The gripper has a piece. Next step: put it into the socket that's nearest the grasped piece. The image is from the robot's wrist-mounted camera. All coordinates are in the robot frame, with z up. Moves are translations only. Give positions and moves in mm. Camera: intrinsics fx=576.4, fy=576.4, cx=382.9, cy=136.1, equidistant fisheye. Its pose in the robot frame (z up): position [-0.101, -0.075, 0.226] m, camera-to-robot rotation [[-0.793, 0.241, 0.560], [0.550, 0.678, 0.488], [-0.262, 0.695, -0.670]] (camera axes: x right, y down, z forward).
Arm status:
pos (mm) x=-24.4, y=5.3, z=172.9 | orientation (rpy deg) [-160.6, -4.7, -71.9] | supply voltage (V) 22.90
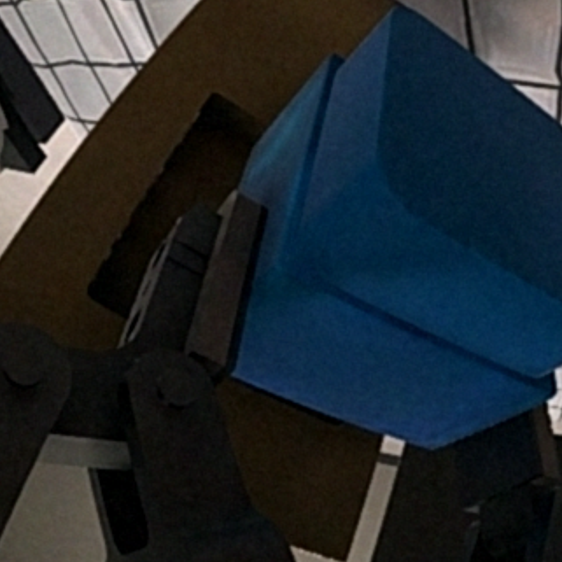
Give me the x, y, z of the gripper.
x=-24.4, y=5.3, z=172.9
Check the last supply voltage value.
22.90 V
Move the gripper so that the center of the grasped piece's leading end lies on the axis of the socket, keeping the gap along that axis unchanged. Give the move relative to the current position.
x=6.7, y=-16.3, z=-6.4
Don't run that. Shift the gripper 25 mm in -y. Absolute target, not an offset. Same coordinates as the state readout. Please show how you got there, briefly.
Now at x=-24.4, y=5.3, z=172.9
Move by x=0.0, y=-25.0, z=0.0
x: -24.4 + 0.0 = -24.4
y: 5.3 - 25.0 = -19.7
z: 172.9 + 0.0 = 172.9
=> x=-24.4, y=-19.7, z=172.9
